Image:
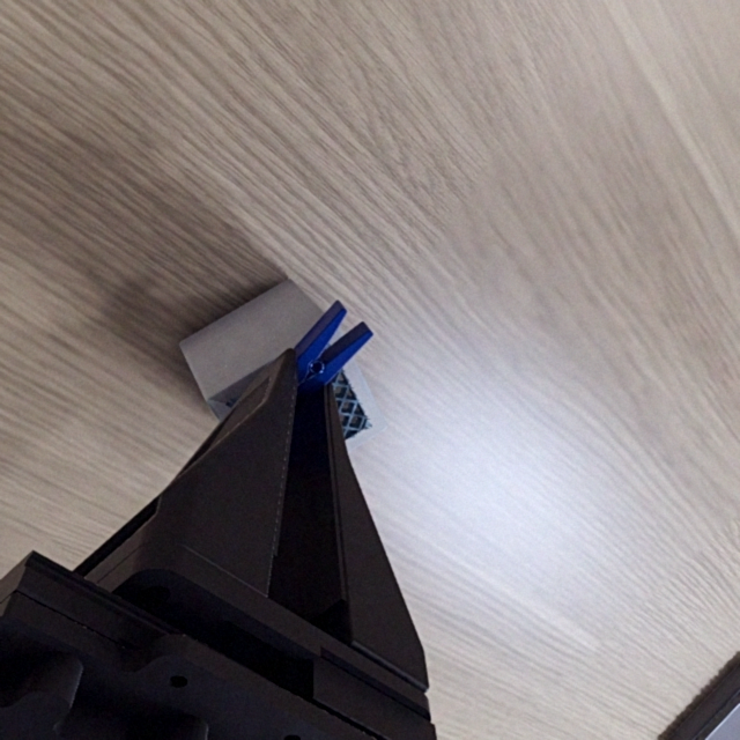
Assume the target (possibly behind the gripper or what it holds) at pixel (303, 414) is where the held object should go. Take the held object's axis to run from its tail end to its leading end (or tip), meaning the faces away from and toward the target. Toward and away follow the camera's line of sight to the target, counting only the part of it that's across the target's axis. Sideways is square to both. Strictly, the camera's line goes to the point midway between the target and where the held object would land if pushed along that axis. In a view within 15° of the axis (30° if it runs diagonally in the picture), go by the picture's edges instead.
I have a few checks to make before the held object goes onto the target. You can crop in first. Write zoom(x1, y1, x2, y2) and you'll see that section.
zoom(70, 150, 510, 590)
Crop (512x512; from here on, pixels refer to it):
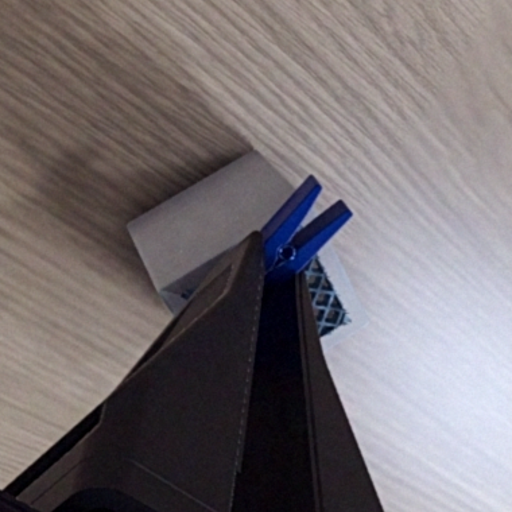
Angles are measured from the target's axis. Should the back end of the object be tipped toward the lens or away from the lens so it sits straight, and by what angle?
Away from the lens, 8°
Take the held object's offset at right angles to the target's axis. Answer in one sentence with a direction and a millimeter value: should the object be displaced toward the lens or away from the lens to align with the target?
It should be displaced 14.1 mm away from the lens.
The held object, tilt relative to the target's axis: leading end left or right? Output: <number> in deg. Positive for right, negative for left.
7
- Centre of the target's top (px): [271, 308]
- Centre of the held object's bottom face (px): [260, 263]
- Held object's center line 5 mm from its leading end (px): [263, 272]
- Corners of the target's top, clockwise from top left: [155, 290], [309, 197], [372, 322], [235, 409]
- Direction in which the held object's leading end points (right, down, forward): [-0.24, -0.37, 0.90]
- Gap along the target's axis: 0.0041 m
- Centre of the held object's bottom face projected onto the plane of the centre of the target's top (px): [254, 255]
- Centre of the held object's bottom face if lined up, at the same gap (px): [277, 316]
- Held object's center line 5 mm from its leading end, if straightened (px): [267, 272]
